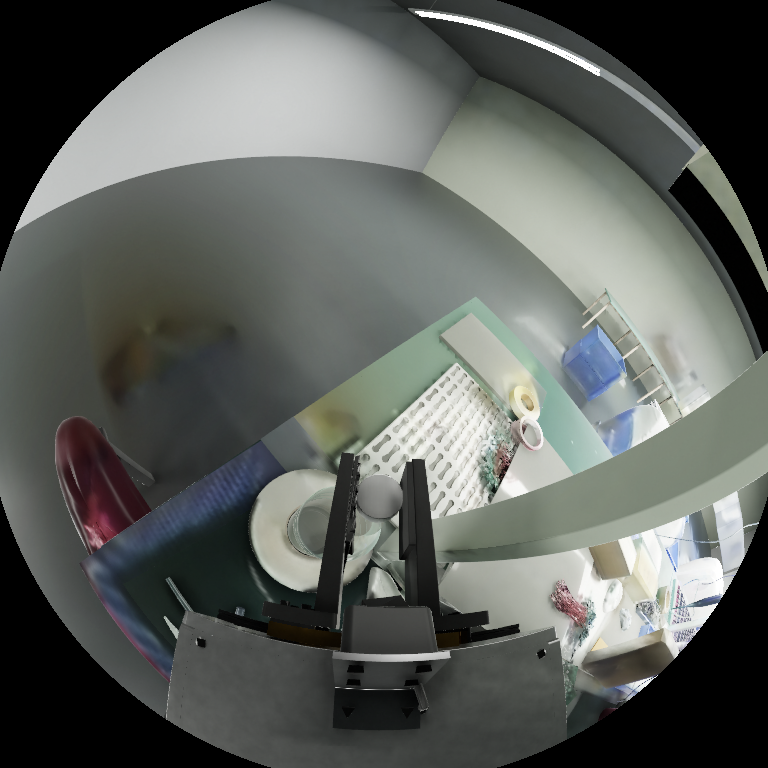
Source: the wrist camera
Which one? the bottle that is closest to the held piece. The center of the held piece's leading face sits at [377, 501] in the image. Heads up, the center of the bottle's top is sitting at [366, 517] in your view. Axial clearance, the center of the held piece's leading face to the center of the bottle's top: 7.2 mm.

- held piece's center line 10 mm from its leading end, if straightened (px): [384, 498]
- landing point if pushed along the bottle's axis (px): [373, 503]
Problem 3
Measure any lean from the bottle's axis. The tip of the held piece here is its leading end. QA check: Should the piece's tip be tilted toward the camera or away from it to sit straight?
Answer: The tip should be tilted 14° toward the camera.
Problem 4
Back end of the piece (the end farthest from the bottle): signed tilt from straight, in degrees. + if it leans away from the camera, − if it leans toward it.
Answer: -14°
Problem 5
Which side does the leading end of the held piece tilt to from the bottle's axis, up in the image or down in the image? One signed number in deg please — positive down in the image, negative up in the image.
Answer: 9
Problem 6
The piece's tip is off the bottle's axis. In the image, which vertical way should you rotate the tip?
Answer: Up
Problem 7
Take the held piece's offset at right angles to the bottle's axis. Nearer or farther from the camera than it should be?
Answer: farther
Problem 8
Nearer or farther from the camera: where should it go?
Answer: nearer
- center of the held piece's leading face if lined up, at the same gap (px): [370, 515]
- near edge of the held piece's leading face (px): [356, 509]
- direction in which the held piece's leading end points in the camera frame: [-0.11, 0.60, 0.79]
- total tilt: 17 degrees
